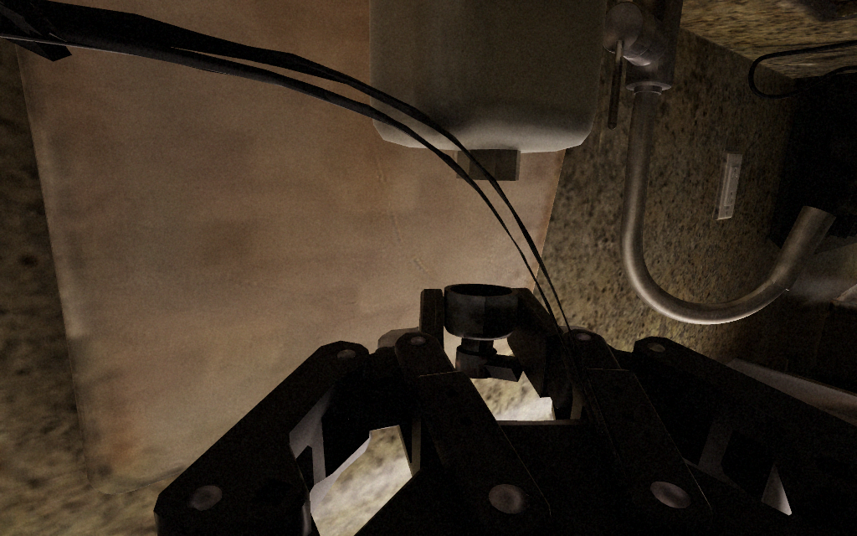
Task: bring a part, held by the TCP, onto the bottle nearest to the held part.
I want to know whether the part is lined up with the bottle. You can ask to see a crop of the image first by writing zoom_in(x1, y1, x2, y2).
zoom_in(330, 80, 660, 410)
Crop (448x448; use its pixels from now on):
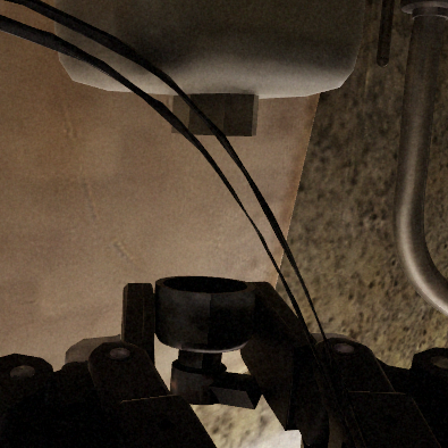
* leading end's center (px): (205, 282)
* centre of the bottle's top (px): (213, 134)
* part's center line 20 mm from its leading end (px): (199, 357)
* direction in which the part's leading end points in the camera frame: [0.05, -0.98, -0.17]
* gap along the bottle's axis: 37 mm
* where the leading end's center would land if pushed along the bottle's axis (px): (213, 133)

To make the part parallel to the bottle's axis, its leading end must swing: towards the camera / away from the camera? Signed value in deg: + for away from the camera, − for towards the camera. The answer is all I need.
-2.9

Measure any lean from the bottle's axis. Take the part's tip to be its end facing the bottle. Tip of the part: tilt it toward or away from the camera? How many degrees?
Toward, 2.9°

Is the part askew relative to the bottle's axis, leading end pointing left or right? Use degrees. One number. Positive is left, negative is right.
-0.9

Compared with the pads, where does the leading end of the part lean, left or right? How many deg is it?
2.7° right
